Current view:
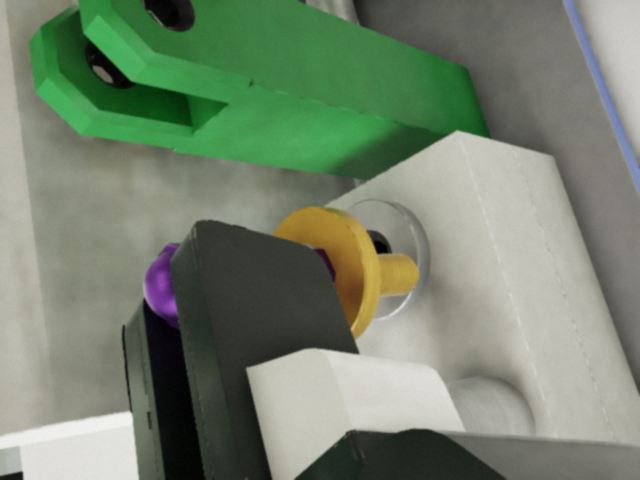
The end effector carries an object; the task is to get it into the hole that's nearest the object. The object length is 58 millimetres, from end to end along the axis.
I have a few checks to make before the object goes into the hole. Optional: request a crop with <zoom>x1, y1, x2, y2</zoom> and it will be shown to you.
<zoom>250, 110, 550, 410</zoom>
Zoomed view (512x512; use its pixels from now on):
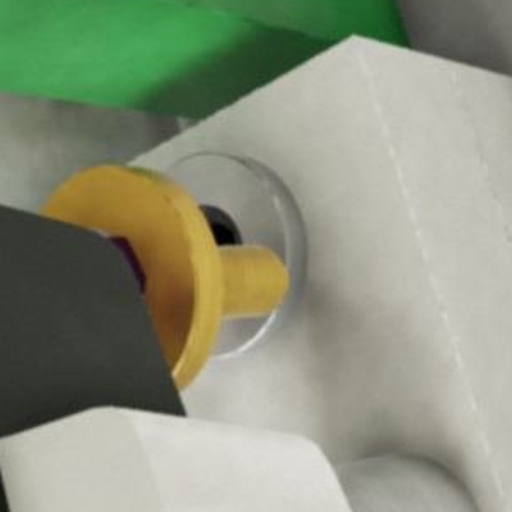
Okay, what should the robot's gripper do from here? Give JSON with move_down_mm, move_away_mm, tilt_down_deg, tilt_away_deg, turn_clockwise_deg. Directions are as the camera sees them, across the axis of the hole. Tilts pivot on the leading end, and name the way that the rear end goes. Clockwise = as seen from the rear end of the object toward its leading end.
{"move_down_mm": -2.9, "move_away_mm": 13.2, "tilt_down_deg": -1, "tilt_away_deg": 1, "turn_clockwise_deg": 0}
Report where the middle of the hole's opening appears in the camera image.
[203, 255]
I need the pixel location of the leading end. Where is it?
[272, 279]
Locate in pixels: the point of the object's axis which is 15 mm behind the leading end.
[188, 283]
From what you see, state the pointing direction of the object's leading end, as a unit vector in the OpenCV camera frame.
[0.69, 0.01, 0.72]
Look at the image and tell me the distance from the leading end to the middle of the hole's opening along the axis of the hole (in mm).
3 mm
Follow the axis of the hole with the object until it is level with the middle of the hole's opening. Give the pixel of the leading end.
[289, 279]
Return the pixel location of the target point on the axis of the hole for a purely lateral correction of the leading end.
[186, 254]
